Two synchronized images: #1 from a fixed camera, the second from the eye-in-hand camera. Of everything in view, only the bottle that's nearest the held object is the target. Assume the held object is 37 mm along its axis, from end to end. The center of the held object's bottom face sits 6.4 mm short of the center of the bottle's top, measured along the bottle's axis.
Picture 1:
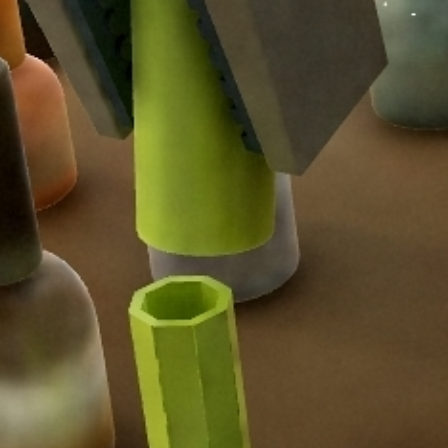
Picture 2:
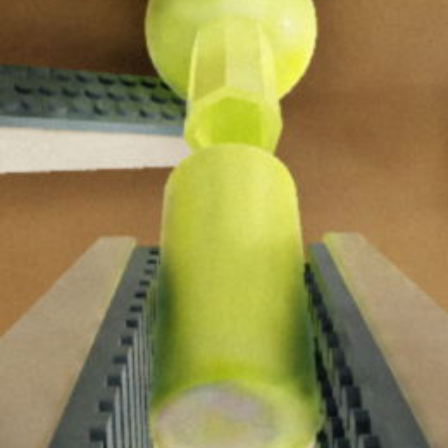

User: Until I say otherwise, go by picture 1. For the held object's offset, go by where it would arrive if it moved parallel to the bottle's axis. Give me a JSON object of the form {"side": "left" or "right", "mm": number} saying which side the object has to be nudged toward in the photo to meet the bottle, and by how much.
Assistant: {"side": "left", "mm": 4}

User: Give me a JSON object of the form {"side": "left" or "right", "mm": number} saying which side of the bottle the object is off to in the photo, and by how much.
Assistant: {"side": "right", "mm": 4}

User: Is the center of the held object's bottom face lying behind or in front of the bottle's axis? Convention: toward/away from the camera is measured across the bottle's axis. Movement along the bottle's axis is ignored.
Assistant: Behind

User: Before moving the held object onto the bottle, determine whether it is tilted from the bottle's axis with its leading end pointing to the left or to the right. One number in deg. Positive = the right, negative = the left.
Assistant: -7

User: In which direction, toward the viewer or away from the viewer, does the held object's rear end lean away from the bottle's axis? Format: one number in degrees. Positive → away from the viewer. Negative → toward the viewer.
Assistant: 8

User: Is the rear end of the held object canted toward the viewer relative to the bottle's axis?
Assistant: No
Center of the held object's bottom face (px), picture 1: (205, 234)
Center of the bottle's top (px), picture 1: (179, 300)
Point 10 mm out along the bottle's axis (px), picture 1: (168, 228)
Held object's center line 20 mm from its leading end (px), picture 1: (204, 75)
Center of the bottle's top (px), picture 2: (232, 131)
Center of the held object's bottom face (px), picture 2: (230, 193)
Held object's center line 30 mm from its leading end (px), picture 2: (233, 376)
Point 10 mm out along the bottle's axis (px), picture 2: (233, 164)
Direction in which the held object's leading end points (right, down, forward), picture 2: [-0.03, -0.65, 0.76]
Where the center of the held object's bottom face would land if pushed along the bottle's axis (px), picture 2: (229, 171)
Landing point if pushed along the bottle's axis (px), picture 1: (211, 279)
